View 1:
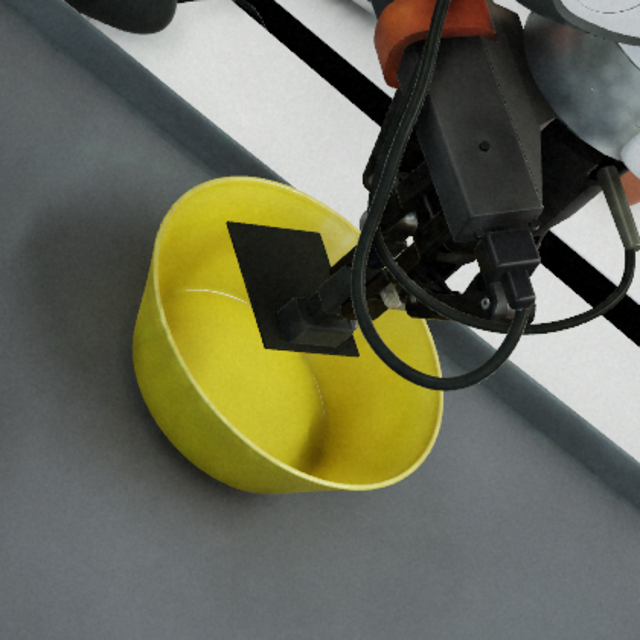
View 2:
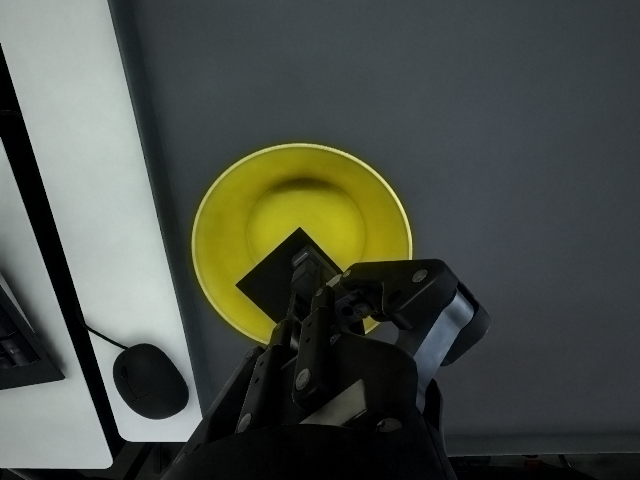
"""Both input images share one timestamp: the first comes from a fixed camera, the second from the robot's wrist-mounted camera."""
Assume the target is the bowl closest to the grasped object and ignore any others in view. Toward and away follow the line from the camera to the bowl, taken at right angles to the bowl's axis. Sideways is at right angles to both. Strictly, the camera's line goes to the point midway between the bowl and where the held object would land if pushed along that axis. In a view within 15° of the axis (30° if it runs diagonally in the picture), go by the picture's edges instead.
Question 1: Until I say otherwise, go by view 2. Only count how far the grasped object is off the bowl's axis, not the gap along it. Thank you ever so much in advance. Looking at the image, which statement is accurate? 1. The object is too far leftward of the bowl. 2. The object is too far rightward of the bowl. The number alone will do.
1
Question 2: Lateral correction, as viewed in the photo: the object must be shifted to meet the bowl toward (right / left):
Right
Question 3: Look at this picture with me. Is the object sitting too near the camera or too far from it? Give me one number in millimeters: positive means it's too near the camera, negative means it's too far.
-17.6 mm
